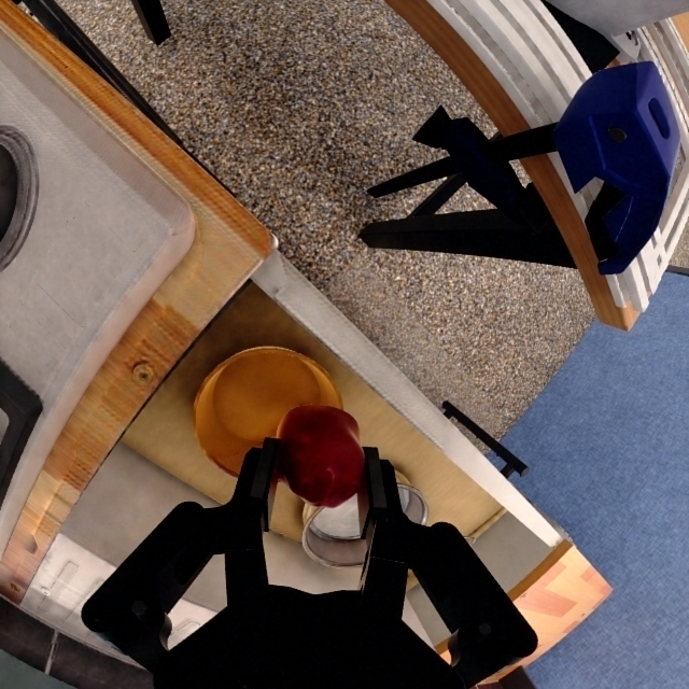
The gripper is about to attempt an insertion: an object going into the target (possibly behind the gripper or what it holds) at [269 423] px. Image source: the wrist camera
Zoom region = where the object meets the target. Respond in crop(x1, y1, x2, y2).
crop(110, 190, 460, 540)
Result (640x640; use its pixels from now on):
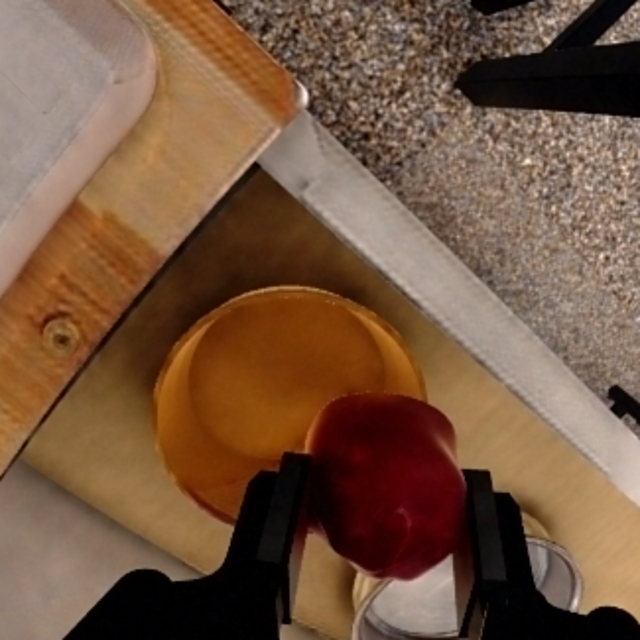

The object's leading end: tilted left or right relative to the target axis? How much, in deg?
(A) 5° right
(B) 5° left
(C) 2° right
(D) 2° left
A

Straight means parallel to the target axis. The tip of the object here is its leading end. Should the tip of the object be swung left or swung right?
It should be swung left.

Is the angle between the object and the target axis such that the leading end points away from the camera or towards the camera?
towards

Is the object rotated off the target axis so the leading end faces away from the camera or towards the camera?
towards

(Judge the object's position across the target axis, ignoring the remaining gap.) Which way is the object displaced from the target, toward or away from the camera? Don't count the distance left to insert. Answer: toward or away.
away

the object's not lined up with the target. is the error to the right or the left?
to the right

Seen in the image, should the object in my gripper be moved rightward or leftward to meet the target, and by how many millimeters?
Leftward, 22.1 mm

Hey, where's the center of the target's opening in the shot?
(291, 425)

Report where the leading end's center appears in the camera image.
(379, 453)

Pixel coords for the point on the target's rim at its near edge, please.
(258, 300)

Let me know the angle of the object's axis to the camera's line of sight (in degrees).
35

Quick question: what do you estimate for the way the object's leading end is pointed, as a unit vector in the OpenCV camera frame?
[-0.17, -0.33, 0.93]

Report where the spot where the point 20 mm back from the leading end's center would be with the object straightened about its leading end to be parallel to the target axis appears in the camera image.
(394, 494)

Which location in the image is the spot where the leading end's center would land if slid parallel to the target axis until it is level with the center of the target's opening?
(367, 422)

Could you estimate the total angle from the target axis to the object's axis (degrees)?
6
